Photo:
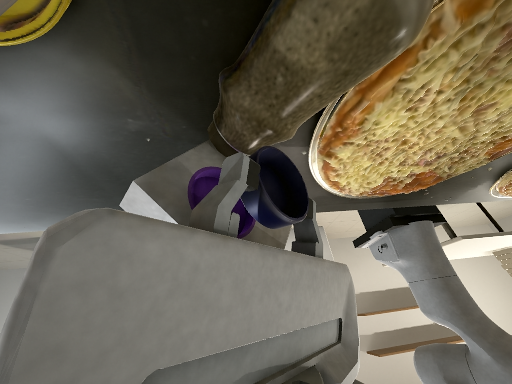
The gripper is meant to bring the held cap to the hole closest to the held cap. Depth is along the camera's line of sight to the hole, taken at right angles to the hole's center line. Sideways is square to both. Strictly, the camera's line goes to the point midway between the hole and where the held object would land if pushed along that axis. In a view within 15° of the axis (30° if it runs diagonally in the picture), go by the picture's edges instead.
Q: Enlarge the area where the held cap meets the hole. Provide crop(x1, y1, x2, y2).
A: crop(140, 130, 330, 320)
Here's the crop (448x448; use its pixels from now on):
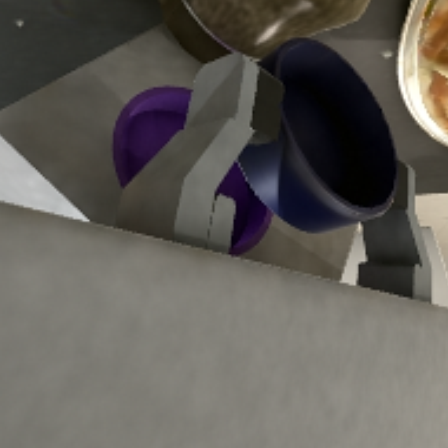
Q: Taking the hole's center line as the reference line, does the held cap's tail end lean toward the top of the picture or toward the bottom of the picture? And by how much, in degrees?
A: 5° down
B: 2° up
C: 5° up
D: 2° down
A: A
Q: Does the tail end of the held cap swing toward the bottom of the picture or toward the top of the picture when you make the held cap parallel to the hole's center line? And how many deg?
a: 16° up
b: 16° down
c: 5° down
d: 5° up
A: d
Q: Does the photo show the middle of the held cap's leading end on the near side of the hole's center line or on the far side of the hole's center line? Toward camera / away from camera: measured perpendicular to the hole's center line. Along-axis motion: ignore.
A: Far side
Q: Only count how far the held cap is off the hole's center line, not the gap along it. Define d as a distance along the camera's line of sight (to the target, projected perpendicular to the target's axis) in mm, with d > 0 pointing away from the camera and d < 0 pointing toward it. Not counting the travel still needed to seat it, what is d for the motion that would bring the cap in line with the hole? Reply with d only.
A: -4.7
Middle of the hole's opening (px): (203, 166)
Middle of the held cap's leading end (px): (293, 148)
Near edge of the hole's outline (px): (142, 206)
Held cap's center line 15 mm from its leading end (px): (330, 128)
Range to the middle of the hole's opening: 16.3 cm
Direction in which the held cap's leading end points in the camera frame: [-0.69, 0.38, 0.61]
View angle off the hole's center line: 45°
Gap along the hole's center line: 32.8 mm
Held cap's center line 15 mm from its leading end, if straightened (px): (328, 124)
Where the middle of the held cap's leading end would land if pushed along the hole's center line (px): (231, 190)
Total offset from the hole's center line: 13.7 mm
